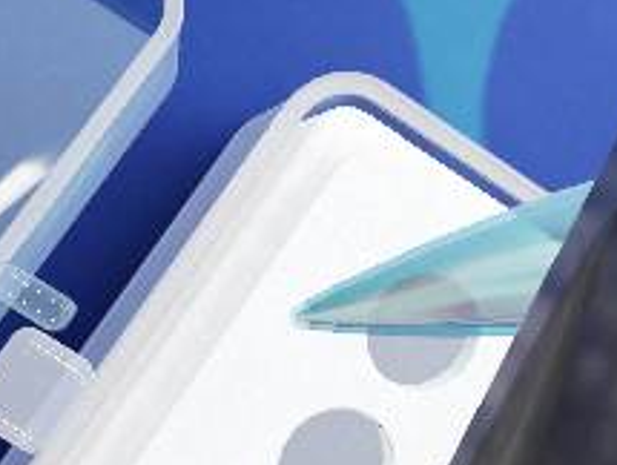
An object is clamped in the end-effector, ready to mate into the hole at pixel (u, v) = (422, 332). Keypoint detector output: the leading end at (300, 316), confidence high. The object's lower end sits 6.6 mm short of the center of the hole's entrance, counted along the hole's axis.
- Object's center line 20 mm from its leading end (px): (411, 294)
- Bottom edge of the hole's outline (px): (420, 391)
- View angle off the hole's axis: 12°
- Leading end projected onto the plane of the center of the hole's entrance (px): (288, 309)
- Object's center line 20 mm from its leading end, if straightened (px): (345, 341)
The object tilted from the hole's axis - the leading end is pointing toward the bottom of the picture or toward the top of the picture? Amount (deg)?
7° down
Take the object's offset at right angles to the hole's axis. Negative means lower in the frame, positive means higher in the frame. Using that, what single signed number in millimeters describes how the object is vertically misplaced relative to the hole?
+1.8 mm
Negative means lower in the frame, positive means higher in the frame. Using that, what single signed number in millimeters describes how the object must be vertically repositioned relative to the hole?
-1.8 mm
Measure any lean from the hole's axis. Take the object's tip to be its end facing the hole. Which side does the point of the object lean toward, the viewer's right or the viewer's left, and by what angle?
The viewer's left, 11°
